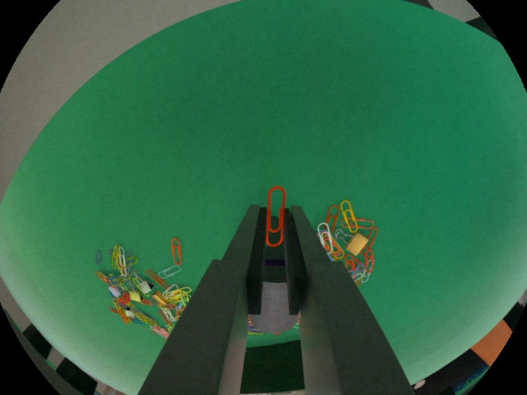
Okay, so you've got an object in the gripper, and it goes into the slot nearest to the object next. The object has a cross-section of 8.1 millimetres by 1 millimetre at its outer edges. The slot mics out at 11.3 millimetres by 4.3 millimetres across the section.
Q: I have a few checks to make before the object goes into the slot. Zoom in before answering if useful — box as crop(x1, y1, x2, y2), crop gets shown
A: crop(200, 190, 320, 310)
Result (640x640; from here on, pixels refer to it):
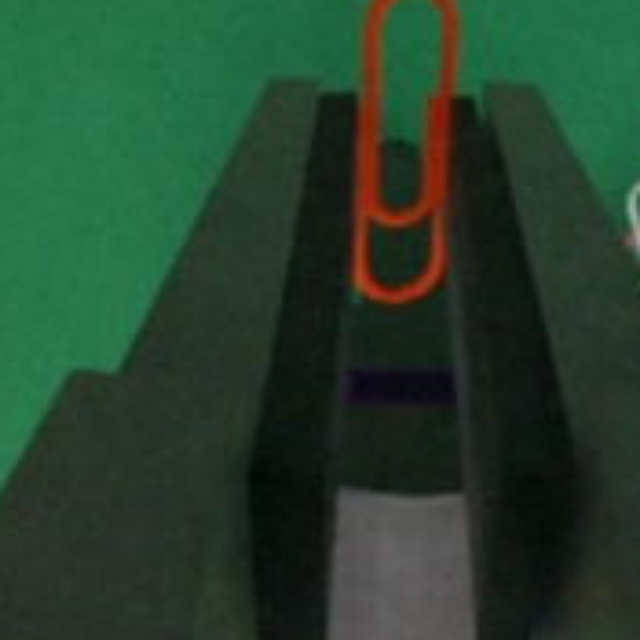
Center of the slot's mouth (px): (411, 386)
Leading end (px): (397, 301)
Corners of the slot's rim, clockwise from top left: (347, 371), (474, 372), (478, 401), (346, 400)
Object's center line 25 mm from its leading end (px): (405, 12)
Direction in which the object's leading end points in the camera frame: [0.00, 0.95, 0.31]
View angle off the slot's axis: 53°
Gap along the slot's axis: 9 mm
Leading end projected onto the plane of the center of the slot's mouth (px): (393, 384)
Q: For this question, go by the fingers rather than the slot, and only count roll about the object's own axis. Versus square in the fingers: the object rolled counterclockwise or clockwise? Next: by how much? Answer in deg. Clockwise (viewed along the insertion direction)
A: Counterclockwise, 15°
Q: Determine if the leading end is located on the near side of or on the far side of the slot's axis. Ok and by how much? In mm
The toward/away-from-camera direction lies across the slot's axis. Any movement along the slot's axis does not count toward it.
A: 0 mm
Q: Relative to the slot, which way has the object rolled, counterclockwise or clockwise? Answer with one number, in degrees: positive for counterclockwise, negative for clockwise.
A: 13
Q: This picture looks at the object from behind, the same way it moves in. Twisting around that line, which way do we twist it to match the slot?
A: Clockwise.
